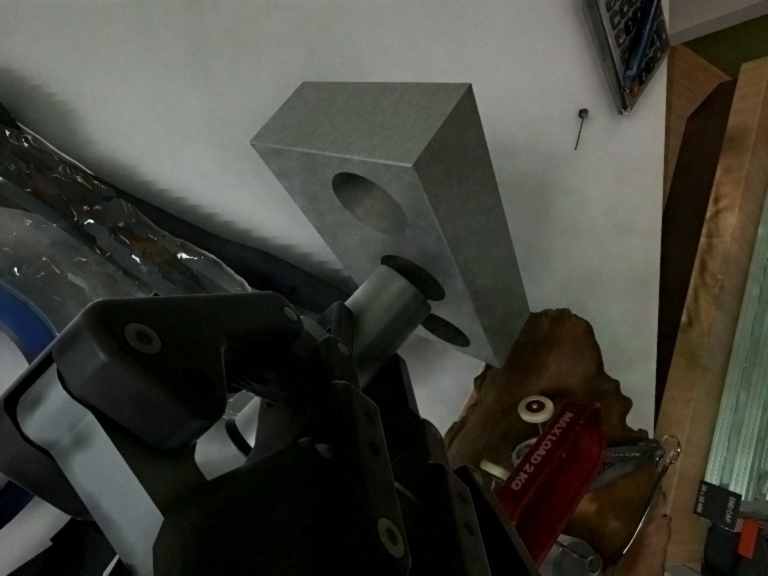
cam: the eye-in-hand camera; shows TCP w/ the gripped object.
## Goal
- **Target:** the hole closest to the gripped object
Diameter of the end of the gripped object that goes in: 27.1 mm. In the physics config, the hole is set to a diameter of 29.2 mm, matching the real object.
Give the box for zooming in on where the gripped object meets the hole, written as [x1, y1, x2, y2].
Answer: [320, 220, 480, 380]
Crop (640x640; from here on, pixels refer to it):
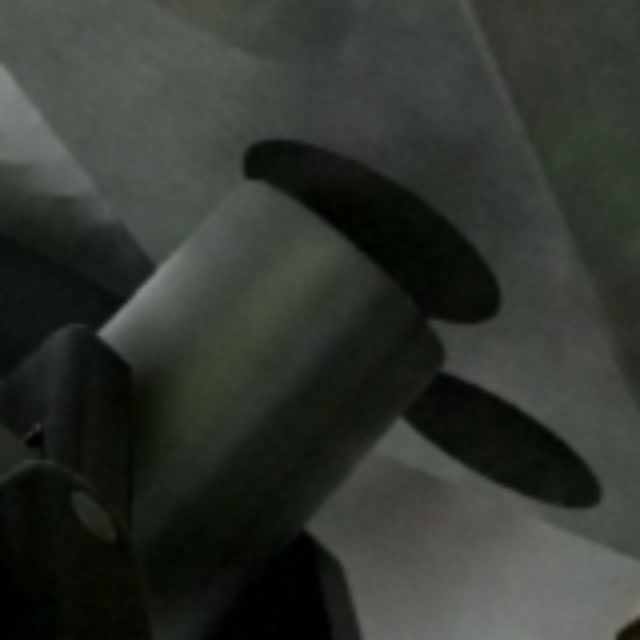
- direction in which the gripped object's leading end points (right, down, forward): [0.67, -0.73, 0.14]
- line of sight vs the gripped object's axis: 80°
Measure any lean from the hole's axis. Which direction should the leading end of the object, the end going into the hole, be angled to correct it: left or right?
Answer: left
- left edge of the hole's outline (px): (244, 155)
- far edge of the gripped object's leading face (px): (337, 291)
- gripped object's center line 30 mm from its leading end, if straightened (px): (182, 525)
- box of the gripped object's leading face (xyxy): [246, 175, 450, 361]
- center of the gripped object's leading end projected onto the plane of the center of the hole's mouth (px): (366, 239)
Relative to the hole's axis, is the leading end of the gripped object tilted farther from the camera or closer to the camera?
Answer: closer
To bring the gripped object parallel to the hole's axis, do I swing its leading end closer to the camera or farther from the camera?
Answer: farther
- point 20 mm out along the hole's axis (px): (262, 401)
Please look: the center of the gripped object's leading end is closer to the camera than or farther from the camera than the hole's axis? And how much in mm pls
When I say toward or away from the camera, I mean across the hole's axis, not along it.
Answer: farther, 1.5 mm
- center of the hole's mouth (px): (369, 235)
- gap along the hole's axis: 3.8 mm
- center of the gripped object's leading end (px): (346, 269)
